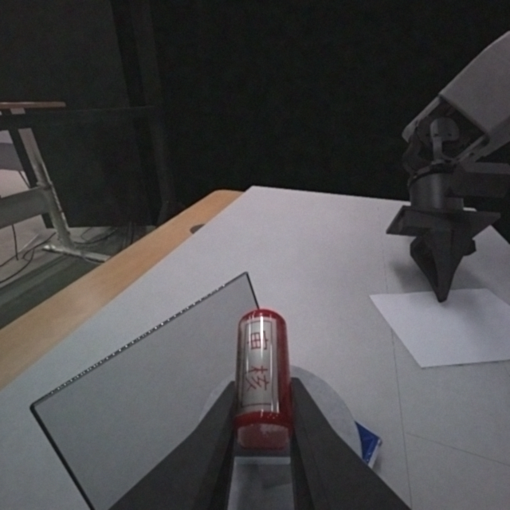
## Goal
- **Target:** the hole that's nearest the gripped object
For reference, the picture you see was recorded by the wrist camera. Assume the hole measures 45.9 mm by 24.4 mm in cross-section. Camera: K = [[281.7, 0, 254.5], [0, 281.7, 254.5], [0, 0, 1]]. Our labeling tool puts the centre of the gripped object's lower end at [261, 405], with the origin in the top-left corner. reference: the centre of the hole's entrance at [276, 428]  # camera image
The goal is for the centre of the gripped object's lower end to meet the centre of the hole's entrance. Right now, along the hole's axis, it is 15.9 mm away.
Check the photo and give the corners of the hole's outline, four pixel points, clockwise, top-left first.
[245, 390], [287, 384], [317, 477], [261, 489]

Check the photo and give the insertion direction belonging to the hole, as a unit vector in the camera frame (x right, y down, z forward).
[-0.01, 0.87, 0.50]

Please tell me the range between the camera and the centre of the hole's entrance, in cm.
16.4 cm

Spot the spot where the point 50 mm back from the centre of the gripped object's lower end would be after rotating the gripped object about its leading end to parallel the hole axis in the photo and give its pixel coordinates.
[264, 326]

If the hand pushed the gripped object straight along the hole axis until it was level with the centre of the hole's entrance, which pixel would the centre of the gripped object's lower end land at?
[261, 424]

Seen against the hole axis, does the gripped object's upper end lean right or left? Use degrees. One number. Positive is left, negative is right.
-1

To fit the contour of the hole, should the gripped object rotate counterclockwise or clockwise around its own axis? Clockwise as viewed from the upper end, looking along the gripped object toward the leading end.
counterclockwise

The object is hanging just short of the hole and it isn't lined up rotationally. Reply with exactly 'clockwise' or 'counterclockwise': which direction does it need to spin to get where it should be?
counterclockwise

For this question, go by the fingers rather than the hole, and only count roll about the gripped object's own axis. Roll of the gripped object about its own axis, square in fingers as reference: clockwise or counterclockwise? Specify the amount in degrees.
counterclockwise, 3 degrees

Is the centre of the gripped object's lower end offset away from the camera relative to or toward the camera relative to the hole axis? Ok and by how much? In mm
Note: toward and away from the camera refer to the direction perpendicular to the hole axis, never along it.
away, 1 mm

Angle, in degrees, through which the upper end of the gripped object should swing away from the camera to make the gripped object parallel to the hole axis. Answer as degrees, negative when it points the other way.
17

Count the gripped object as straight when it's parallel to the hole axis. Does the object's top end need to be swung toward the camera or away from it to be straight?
The top end needs to be swung away from the camera.
